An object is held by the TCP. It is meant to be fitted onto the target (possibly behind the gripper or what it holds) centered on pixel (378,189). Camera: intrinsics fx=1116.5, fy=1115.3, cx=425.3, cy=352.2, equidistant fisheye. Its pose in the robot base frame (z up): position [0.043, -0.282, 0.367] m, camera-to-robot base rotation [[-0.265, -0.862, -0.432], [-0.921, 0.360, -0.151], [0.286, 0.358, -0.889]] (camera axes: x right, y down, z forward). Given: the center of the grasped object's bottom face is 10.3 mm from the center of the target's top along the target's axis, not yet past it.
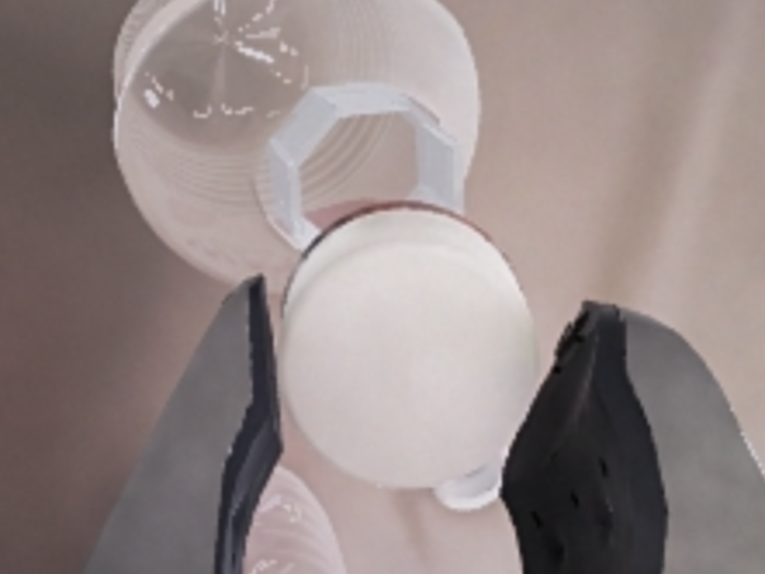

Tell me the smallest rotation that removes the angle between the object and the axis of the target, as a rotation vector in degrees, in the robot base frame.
[12, -10, 0]
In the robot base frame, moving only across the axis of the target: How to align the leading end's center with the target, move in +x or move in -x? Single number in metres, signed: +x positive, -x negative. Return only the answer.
+0.015
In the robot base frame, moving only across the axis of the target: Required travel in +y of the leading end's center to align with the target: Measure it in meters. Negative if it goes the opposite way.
-0.004
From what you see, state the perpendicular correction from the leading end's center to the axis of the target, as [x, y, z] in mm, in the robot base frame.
[15.1, -3.7, 0.0]
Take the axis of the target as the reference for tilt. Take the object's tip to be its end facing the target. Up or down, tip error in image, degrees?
Down 6°
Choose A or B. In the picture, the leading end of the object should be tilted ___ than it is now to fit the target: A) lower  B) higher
B
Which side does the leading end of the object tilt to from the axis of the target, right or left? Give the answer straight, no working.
right
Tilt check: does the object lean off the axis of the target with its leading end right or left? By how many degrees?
14° right
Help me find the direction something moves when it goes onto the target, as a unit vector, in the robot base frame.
[0.00, 0.00, -1.00]
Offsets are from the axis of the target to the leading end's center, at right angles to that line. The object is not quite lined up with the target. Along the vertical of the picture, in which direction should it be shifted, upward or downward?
Upward
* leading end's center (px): [403, 322]
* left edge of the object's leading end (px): [281, 327]
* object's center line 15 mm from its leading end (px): [405, 353]
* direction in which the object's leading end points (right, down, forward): [-0.04, -0.27, 0.96]
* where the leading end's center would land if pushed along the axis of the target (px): [383, 297]
